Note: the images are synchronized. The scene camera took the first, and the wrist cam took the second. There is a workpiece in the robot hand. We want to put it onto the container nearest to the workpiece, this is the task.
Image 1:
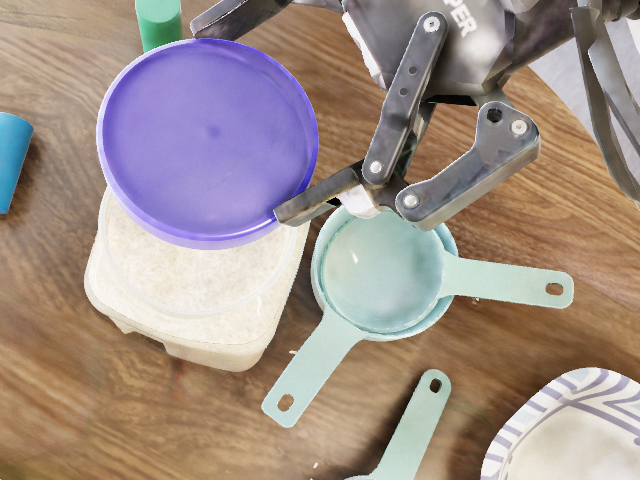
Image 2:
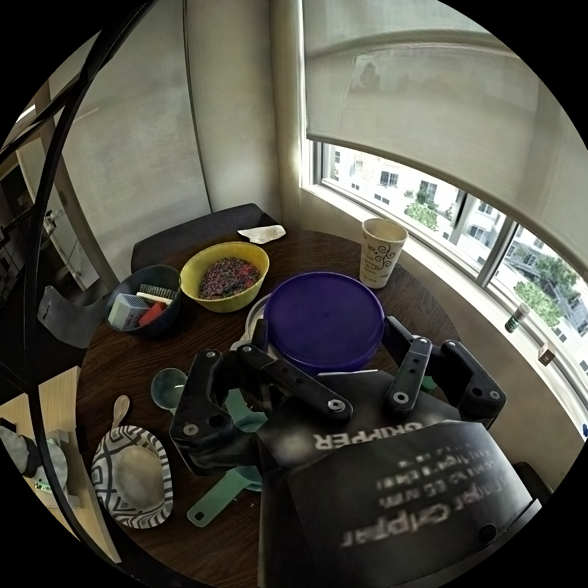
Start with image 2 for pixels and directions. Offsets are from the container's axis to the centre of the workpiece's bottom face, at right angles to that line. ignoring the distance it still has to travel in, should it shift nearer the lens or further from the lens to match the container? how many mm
further from the lens, 12.2 mm
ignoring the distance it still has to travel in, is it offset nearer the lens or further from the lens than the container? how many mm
nearer the lens, 12.2 mm
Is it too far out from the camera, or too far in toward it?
Too far in toward the camera, 12.2 mm.
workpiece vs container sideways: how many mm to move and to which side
25.7 mm, left
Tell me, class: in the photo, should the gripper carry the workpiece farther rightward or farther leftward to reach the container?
It should carry it farther leftward.
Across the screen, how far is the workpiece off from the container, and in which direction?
25.7 mm to the right
